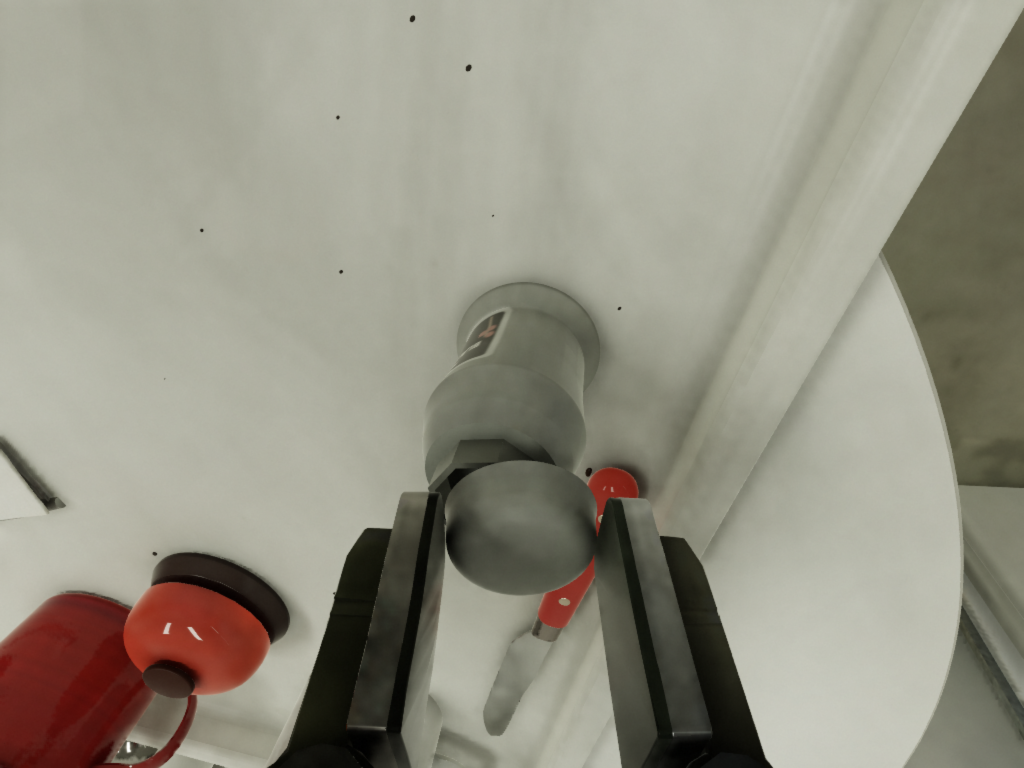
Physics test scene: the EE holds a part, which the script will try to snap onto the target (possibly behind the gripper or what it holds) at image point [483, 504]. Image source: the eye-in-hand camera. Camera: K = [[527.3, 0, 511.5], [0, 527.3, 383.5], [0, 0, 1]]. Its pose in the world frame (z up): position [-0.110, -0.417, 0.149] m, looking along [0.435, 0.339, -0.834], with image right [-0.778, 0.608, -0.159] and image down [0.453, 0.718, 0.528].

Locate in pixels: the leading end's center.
(520, 514)
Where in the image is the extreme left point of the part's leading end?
(444, 506)
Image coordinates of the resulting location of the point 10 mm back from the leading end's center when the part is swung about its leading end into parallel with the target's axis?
(512, 555)
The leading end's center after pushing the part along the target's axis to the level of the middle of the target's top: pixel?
(523, 503)
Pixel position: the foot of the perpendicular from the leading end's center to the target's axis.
(480, 516)
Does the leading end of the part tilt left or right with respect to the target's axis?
Left
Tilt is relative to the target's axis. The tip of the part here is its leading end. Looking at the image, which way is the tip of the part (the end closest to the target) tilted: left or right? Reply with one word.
left
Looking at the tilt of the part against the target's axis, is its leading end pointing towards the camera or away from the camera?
Towards
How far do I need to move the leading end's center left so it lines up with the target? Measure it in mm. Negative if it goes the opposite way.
7.6
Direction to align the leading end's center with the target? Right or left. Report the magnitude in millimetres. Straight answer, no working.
Left, 7.6 mm
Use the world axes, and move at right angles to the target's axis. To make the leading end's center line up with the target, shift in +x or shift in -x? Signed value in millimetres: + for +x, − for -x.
7.5
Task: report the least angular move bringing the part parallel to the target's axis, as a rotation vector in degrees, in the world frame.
[9, 4, 0]
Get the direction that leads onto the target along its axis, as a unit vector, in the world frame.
[0.00, 0.00, -1.00]
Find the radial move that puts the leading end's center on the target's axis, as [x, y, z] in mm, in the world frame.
[7.5, -3.6, 0.0]
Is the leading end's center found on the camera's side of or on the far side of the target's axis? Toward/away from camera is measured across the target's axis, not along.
Camera's side
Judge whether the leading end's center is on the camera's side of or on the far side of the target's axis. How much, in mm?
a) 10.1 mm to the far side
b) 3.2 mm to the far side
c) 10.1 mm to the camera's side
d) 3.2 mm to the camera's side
d
